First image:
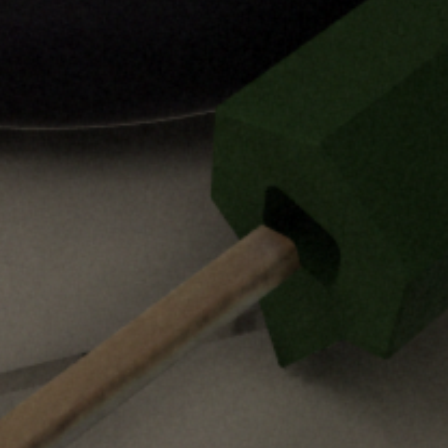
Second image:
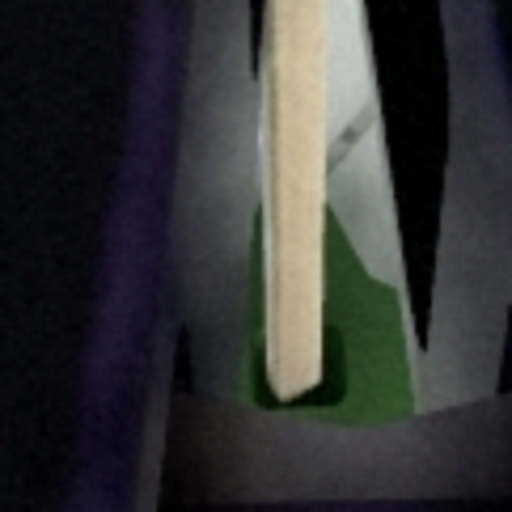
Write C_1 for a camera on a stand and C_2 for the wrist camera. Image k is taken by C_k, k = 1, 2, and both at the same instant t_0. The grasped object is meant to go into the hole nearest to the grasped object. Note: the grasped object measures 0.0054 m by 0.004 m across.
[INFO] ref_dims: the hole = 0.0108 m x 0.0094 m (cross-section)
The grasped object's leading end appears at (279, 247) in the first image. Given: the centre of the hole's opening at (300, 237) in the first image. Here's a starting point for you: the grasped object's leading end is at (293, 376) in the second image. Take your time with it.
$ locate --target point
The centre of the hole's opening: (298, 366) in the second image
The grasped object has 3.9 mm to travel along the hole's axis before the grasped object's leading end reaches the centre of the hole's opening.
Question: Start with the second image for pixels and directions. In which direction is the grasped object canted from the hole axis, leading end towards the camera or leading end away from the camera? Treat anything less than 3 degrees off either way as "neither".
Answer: neither
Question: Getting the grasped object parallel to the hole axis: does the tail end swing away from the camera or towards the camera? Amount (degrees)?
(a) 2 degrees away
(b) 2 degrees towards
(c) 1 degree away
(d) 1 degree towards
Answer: a
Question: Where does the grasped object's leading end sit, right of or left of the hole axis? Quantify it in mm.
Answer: 0.6 mm left
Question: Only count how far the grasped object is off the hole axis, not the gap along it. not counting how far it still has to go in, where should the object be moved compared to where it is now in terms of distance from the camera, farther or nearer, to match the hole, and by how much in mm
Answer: farther, 3.0 mm
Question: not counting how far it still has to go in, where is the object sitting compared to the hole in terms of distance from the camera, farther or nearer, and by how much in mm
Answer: nearer, 3.0 mm
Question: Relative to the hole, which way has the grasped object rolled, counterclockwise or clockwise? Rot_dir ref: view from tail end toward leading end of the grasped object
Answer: Counterclockwise
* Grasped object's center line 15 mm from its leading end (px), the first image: (166, 332)
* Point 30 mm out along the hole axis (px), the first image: (73, 415)
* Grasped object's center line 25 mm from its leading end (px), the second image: (293, 266)
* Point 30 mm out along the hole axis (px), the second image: (298, 225)
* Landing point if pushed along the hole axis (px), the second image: (293, 392)
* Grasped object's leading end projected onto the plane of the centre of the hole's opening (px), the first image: (308, 225)
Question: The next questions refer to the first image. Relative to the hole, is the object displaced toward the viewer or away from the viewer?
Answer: Toward the viewer
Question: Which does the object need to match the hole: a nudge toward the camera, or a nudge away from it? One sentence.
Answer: It needs a nudge away from the camera.
